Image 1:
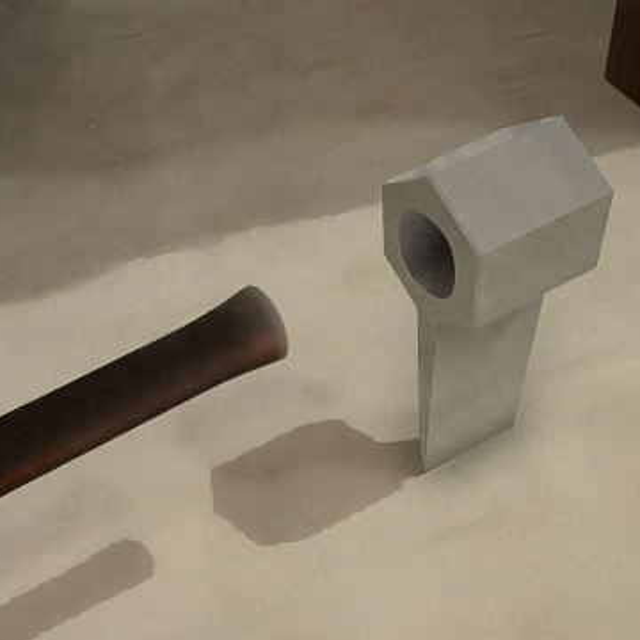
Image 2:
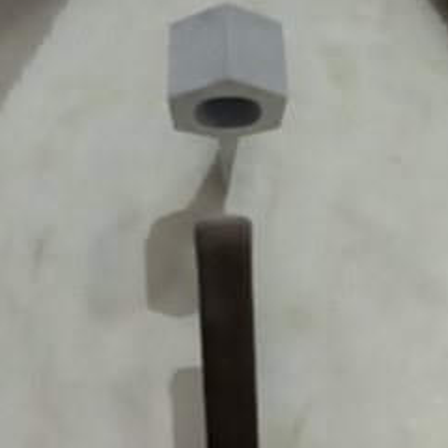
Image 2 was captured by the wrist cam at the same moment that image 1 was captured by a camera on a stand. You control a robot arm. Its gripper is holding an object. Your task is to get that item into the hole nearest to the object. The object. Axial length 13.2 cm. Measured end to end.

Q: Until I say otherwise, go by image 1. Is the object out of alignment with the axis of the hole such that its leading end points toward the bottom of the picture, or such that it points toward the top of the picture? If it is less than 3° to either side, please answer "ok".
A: ok
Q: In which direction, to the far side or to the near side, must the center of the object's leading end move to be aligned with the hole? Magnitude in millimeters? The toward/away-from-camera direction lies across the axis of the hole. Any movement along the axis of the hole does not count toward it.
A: Near side, 1.1 mm
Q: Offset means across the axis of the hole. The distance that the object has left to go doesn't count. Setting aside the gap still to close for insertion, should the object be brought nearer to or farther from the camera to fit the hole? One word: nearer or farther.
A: nearer
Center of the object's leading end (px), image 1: (273,318)
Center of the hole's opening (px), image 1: (425,254)
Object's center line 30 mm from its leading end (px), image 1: (88,412)
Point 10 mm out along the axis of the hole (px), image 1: (368,282)
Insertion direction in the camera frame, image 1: [0.88, -0.44, 0.16]
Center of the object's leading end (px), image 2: (222,219)
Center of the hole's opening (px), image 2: (227,113)
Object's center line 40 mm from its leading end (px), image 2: (231,421)
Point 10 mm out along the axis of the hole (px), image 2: (229,152)
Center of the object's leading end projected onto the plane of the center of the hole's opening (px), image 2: (219,113)
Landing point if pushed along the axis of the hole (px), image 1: (419,249)
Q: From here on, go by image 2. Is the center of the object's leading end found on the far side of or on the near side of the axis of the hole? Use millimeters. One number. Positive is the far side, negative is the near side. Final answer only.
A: -0.1
